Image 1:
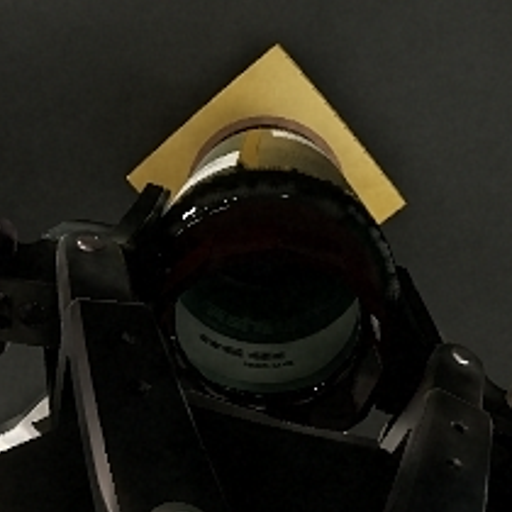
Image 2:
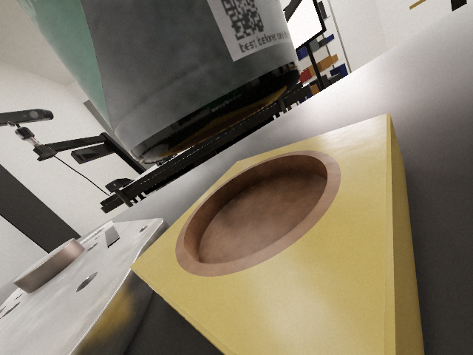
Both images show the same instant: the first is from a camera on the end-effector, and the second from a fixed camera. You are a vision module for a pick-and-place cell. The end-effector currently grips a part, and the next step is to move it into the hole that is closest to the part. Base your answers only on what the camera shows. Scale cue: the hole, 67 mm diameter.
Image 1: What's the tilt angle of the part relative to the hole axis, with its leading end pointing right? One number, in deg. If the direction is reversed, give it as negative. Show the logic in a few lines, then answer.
Leading end at (267, 206)
50 mm back along its center line: (267, 249)
If it were straight, that would be at (262, 259)
The difference has a component of 4.0 px right
At about 3.25 px/mm, that's 4.0 / 3.25 = 1.2 mm
Its back end leans asin(1.2 / 50) = 1° that way, so its leading end points left
=> -1

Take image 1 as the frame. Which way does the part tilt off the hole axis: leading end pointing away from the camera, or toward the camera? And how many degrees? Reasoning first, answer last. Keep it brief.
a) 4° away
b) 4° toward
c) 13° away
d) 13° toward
Leading end at (267, 206)
50 mm back along its center line: (267, 249)
If it were straight, that would be at (262, 259)
The difference has a component of 10.3 px toward the camera
At about 2.94 px/mm, that's 10.3 / 2.94 = 3.5 mm
Its back end leans asin(3.5 / 50) = 4° that way, so its leading end points away from the camera
=> a

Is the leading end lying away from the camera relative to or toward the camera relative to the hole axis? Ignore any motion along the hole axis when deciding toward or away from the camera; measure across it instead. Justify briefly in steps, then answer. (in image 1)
Image 1: leading end at (267, 206), hole at (266, 195)
Image 2: leading end at (220, 125), hole at (247, 196)
Let g be the gap along the axis, d the offset away from image 1's camera, and s the offset to the right in image 1
s ≈ 0.9 mm
In image 1 it looks 4.3 mm out along the axis: 0.31 g + 0.95 d - 0.01 s = 4.3
In image 2 it looks 28.3 mm out along the axis: 0.91 g + 0.04 d - 0.42 s = 28.3
Solving: g = 31.8 mm, d = -5.8 mm
=> Toward
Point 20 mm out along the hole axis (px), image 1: (264, 209)
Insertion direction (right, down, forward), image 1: [0.05, -0.34, 0.94]
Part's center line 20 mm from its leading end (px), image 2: (192, 72)
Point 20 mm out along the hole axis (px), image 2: (223, 158)
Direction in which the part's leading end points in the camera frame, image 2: [0.45, 0.83, 0.34]
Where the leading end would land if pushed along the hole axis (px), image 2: (259, 190)
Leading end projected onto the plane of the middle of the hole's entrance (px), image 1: (269, 183)

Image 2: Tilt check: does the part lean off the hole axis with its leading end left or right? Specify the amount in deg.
4° left

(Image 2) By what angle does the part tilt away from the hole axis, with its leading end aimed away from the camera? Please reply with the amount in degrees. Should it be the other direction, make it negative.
+2

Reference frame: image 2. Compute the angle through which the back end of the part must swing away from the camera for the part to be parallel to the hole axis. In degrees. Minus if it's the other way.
+2
